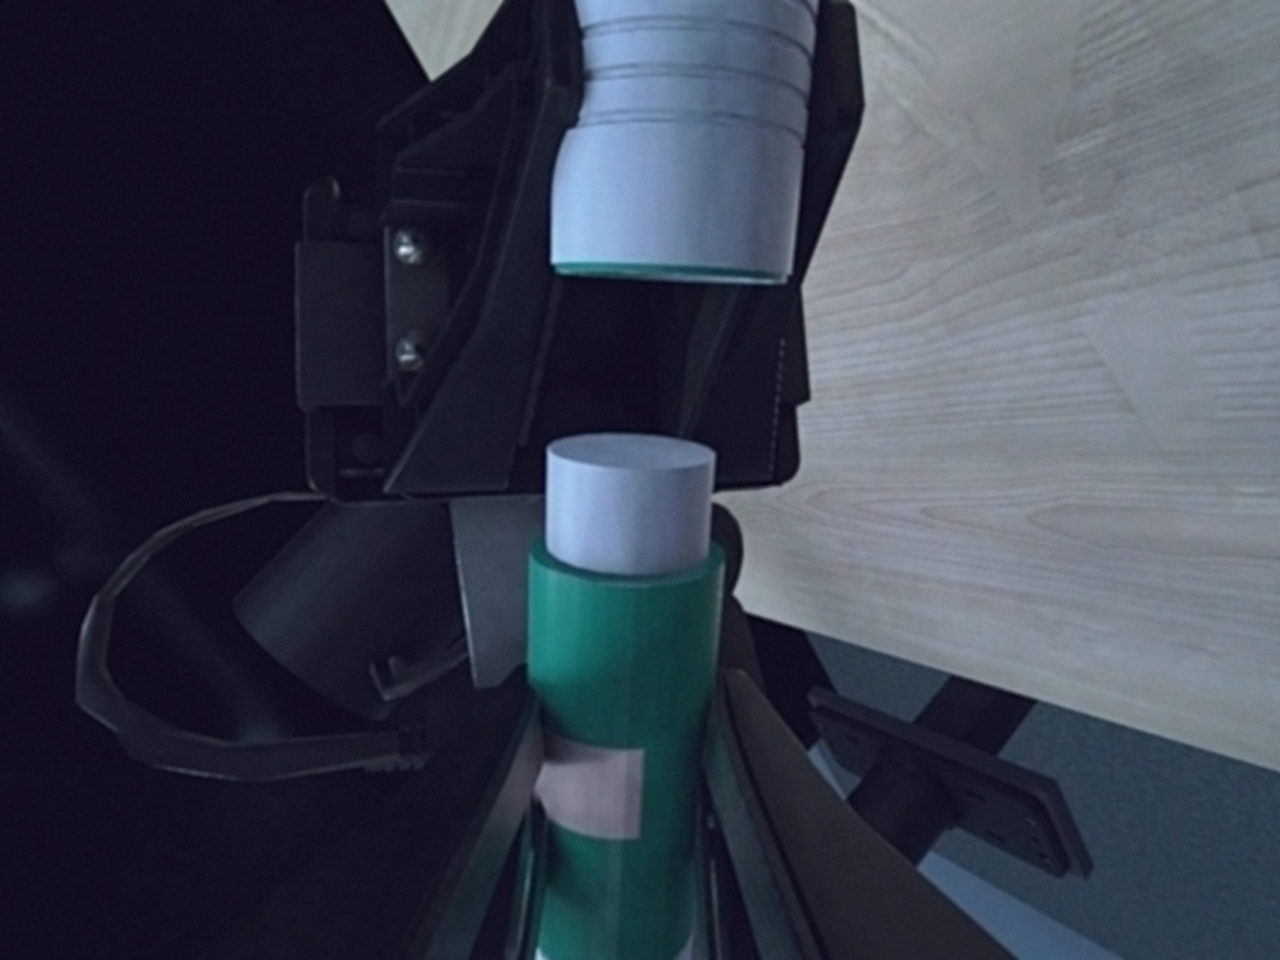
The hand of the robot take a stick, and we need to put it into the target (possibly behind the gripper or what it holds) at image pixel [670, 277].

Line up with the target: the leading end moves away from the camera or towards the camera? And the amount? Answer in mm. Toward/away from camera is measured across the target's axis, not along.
Unclear from this view: somewhere between 13 mm towards and 1 mm away. A closer look or another angle would help.
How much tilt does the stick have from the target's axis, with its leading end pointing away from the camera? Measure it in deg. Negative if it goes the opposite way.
0
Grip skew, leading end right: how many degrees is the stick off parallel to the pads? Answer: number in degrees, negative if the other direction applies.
1
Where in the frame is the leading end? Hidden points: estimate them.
(632, 449)
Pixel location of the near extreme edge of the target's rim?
(673, 274)
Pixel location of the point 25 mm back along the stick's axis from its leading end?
(623, 641)
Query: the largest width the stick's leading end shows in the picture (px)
166
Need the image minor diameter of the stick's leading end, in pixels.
34
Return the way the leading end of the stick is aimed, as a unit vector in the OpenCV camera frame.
[0.05, -0.97, -0.24]
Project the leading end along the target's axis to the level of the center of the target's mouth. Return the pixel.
(639, 277)
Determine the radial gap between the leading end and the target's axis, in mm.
7
